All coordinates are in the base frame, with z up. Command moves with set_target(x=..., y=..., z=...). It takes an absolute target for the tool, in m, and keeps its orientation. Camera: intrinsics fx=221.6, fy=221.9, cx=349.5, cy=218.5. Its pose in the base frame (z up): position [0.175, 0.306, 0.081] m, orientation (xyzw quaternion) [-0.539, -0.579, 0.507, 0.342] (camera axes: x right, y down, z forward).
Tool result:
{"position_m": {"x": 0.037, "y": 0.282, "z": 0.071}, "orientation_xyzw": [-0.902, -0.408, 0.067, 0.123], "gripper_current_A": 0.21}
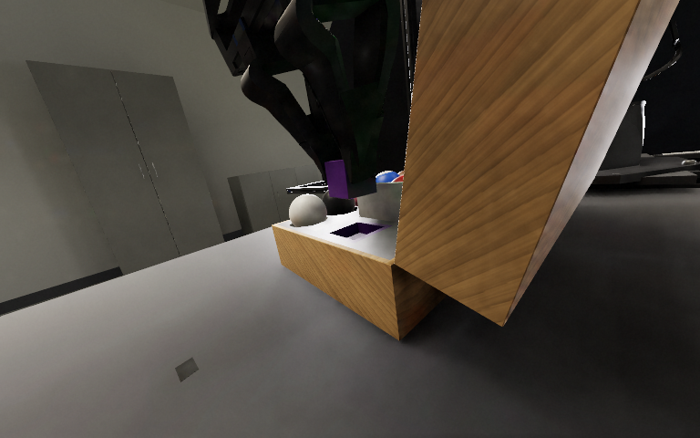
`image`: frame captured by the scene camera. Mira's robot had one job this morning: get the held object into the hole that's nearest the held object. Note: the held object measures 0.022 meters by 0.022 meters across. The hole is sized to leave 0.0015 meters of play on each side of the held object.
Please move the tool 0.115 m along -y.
set_target(x=0.037, y=0.167, z=0.071)
